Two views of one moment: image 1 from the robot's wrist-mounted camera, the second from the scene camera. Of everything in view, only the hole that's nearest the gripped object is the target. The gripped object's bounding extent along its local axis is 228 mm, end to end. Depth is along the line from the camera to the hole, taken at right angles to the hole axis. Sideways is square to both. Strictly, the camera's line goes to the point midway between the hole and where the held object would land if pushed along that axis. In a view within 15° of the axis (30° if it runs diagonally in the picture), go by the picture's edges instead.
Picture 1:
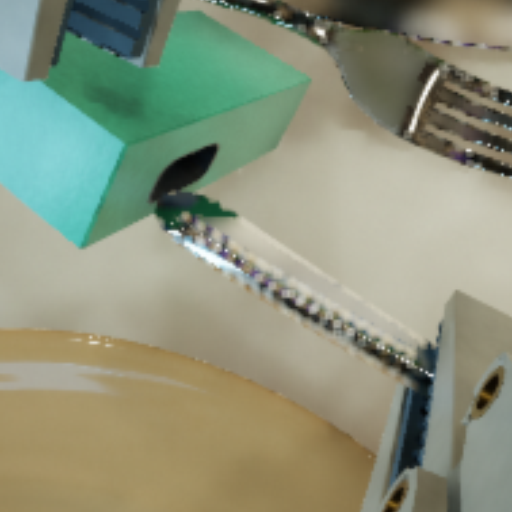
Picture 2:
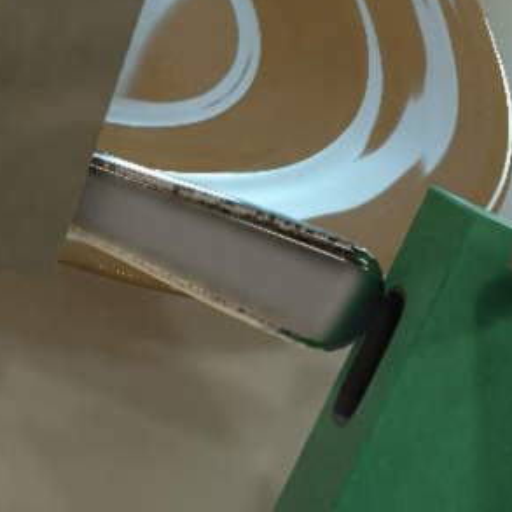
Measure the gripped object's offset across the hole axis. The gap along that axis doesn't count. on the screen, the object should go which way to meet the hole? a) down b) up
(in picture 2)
a
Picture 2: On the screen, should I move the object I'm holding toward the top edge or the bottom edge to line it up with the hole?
bottom
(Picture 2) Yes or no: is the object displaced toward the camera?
No
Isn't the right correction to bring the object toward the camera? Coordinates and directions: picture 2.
Yes
